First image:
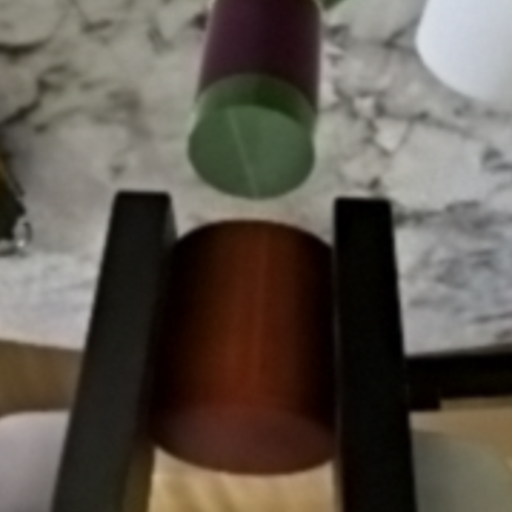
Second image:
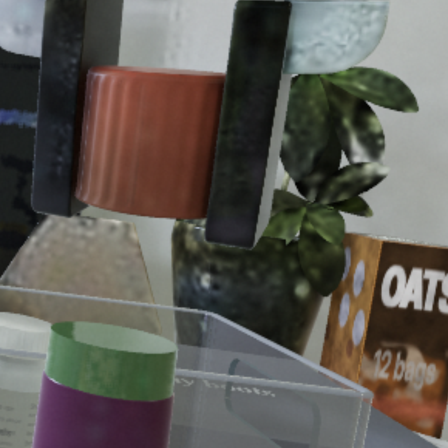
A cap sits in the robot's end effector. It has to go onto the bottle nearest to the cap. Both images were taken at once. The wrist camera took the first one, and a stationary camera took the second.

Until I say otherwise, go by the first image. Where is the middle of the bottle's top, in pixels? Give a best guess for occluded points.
[250, 154]
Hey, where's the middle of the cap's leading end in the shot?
[254, 266]
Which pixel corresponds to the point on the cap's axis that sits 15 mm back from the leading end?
[248, 381]
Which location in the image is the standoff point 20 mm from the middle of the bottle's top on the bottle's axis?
[239, 258]
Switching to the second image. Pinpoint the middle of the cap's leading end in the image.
[147, 202]
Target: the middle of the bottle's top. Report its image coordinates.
[113, 335]
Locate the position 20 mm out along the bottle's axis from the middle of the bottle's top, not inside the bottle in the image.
[128, 216]
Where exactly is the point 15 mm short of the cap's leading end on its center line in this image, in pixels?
[158, 112]
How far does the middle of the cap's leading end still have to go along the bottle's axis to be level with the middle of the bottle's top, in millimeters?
22.6 mm
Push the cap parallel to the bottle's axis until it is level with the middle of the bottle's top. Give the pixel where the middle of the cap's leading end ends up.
[130, 337]
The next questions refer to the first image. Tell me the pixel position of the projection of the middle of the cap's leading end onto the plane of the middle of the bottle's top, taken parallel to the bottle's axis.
[265, 146]
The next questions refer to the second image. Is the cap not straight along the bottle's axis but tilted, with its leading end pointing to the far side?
Yes
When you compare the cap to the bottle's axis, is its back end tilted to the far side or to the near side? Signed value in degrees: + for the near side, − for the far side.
9
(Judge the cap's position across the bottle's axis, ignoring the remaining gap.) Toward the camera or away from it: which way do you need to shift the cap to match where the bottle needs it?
Toward
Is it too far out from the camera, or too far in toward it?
Too far out from the camera, 1.4 mm.
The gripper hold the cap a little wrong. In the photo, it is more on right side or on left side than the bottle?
Right side
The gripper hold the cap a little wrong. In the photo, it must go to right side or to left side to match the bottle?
Left side
